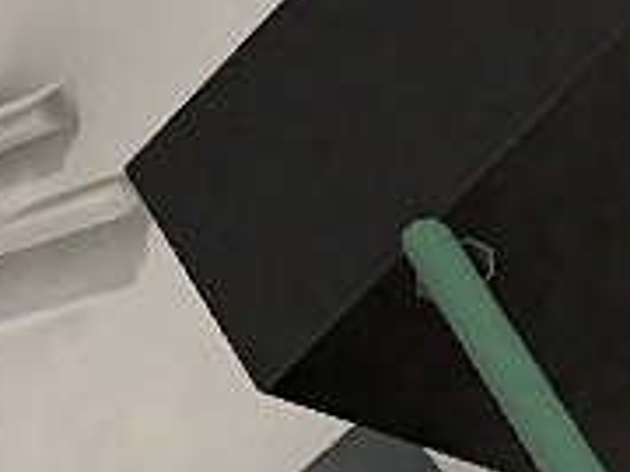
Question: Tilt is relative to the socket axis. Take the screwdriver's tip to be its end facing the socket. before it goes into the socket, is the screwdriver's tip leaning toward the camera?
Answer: no

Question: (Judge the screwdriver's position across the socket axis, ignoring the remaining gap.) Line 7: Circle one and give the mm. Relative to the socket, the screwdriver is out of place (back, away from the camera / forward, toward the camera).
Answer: Forward, toward the camera, 9.8 mm

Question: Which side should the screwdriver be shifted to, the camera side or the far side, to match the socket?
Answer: The far side, 9.8 mm.

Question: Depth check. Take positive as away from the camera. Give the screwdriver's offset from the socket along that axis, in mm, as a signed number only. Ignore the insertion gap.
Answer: -9.8
